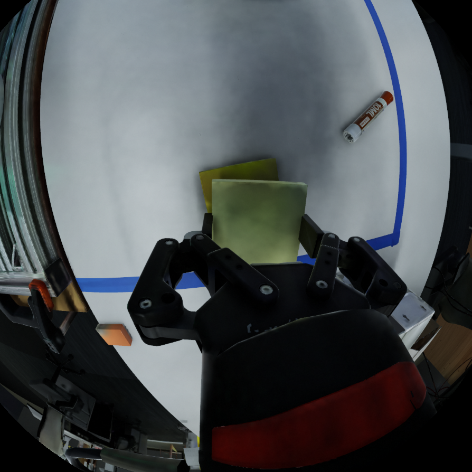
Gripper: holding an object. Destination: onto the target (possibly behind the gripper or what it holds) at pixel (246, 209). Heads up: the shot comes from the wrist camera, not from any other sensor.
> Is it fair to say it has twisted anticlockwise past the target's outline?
No

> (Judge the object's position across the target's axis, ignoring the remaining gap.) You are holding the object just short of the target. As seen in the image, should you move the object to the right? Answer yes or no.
No

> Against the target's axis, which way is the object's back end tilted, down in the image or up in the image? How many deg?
Down, 3°

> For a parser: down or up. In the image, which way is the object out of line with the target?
down

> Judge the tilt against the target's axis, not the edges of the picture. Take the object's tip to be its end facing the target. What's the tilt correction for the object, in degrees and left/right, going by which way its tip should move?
5° left

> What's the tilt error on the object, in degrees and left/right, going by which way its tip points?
5° right
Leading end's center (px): (257, 224)
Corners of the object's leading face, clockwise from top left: (212, 179), (304, 182), (292, 260), (212, 261)
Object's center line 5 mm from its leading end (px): (258, 226)
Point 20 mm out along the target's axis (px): (250, 214)
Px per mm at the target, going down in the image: 1.0

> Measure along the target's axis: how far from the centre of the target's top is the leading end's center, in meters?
Can't tell exactly from this far: probably 0.0280 to 0.0490 m. A closer look would help.
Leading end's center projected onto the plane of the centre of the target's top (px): (249, 214)
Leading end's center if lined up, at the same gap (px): (254, 218)
